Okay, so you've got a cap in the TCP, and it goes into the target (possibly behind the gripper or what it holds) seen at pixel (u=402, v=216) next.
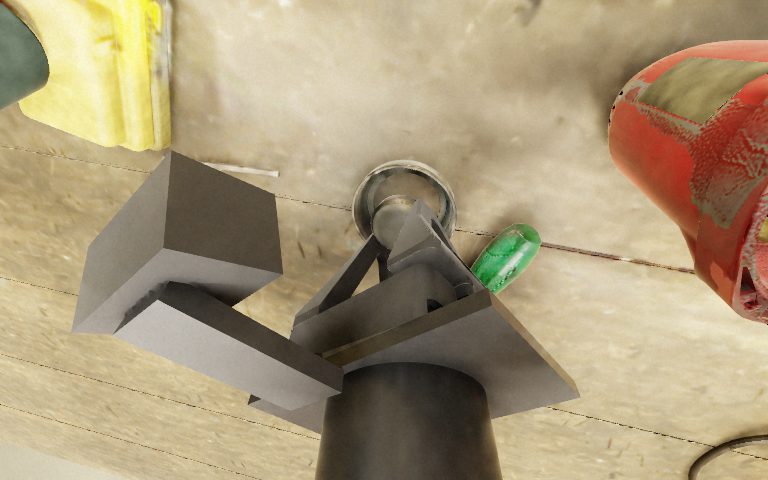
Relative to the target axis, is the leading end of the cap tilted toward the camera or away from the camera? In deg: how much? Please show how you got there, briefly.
Leading end at (401, 220)
10 mm back along its center line: (397, 226)
If it were straight, that would be at (398, 228)
The difference has a component of 1.1 px toward the camera
At about 1.54 px/mm, that's 1.1 / 1.54 = 0.7 mm
Its back end leans asin(0.7 / 10) = 4° that way, so its leading end points away from the camera
Answer: away, 4 degrees

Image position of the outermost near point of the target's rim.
(417, 170)

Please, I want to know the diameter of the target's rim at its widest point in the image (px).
100 px

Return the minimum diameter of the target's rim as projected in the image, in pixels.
89 px

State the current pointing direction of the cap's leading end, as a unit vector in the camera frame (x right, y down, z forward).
[0.25, -0.42, 0.87]

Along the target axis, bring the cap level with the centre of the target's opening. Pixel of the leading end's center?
(401, 218)

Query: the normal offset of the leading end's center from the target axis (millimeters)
1.2 mm
